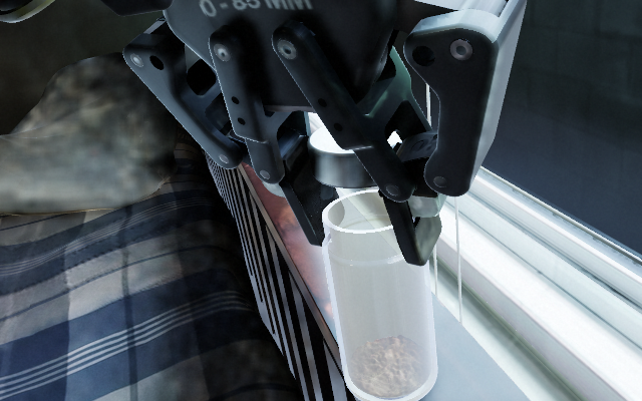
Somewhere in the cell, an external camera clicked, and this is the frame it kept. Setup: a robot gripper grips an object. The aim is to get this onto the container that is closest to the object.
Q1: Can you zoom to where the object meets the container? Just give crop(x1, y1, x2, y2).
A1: crop(260, 60, 470, 270)
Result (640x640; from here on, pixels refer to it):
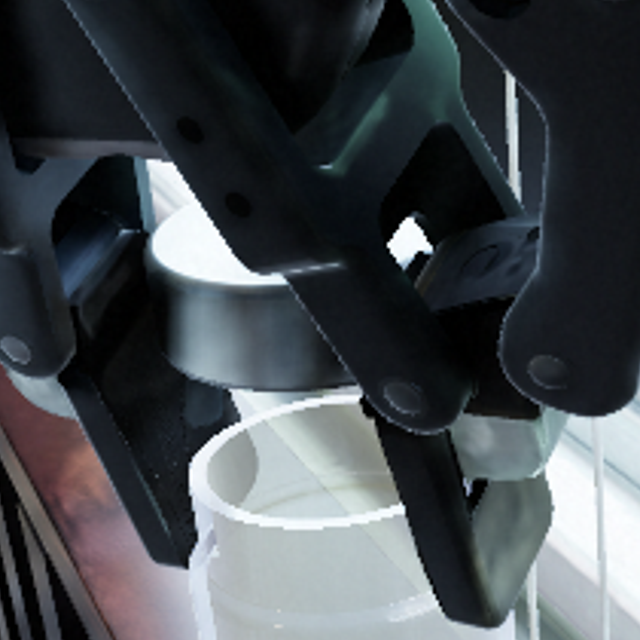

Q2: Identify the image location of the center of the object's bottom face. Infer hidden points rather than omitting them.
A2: [328, 317]

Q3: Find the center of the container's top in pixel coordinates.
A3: [332, 456]

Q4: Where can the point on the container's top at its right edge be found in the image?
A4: [480, 436]

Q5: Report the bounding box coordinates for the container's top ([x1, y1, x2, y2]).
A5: [188, 393, 481, 528]

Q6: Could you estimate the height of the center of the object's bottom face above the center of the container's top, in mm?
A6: 17.5 mm

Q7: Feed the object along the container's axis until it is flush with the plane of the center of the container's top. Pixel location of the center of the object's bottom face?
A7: [344, 439]

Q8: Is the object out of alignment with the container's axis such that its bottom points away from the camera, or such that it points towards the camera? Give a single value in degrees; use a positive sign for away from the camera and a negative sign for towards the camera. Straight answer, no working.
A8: 1.1

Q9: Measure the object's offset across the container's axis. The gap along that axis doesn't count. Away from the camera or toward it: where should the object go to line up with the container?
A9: Toward it
